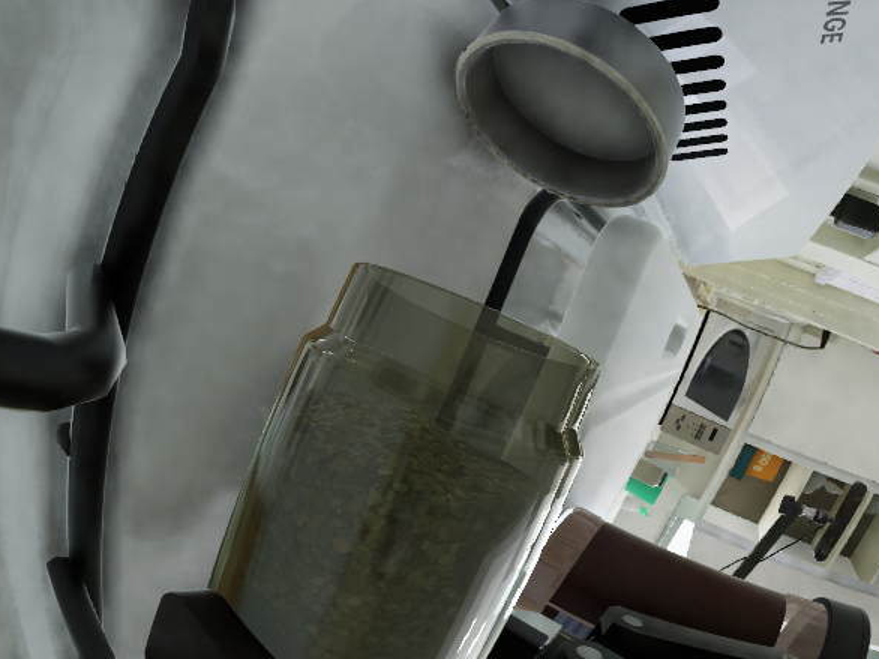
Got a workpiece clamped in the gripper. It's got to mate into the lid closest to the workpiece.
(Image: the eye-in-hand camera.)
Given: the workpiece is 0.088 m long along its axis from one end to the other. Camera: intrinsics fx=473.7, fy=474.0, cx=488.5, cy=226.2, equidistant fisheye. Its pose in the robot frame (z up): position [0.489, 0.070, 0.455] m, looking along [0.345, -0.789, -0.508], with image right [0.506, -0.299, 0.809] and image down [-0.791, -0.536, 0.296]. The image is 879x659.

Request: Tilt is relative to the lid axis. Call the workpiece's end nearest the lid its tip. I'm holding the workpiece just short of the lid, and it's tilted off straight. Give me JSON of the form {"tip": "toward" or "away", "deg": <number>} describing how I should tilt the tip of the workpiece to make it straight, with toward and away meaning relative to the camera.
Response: {"tip": "away", "deg": 4}
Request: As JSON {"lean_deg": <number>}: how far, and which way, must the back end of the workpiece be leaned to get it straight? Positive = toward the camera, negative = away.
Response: {"lean_deg": 4}
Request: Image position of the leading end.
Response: (476, 320)
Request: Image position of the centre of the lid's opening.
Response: (553, 131)
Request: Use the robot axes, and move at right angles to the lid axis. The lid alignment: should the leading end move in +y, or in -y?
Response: -y
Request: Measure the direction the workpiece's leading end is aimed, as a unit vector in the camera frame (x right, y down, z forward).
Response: [0.38, -0.88, 0.29]
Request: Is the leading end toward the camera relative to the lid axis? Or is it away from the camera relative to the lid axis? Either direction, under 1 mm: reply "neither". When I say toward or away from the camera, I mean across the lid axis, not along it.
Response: Toward
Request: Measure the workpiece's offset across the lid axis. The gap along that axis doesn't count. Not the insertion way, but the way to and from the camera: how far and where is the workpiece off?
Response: 4.7 mm too close to the camera
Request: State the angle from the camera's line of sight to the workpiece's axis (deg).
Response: 84 degrees
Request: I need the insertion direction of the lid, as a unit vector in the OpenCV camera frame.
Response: [0.51, -0.79, 0.34]
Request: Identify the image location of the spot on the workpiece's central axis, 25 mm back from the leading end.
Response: (412, 470)
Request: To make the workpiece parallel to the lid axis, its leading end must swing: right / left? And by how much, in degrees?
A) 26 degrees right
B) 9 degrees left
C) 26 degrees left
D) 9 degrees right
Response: D
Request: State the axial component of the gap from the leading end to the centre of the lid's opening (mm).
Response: 38.9 mm
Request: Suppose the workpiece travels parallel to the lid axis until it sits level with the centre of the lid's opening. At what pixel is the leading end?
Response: (588, 135)
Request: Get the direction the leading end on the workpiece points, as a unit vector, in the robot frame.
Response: [0.99, 0.13, -0.10]
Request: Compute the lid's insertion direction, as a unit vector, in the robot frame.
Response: [1.00, 0.00, 0.01]
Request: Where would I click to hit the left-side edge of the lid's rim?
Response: (462, 77)
